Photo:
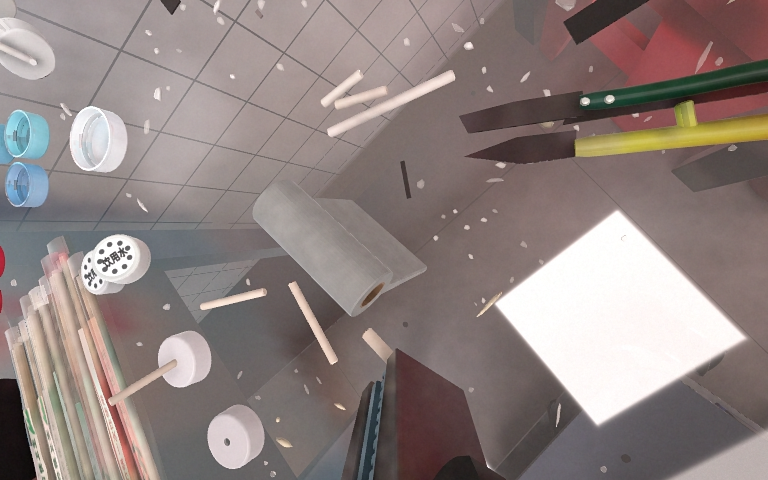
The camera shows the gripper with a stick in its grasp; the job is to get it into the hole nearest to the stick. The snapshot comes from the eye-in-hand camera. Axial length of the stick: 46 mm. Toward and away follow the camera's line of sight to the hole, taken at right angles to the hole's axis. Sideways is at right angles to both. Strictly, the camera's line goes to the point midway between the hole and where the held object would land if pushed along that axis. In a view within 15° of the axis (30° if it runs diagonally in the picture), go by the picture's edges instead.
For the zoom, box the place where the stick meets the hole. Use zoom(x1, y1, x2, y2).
zoom(290, 250, 410, 370)
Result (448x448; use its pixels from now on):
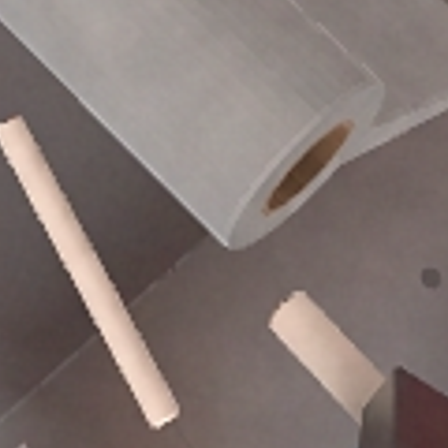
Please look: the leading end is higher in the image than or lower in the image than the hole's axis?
Lower
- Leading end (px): [283, 306]
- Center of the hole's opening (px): [308, 167]
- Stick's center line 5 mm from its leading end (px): [322, 347]
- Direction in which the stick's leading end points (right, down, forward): [-0.68, -0.61, 0.42]
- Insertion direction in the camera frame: [-0.72, -0.64, 0.28]
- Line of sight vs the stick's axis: 73°
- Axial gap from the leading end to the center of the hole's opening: 6.5 mm
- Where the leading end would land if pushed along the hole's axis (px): [231, 253]
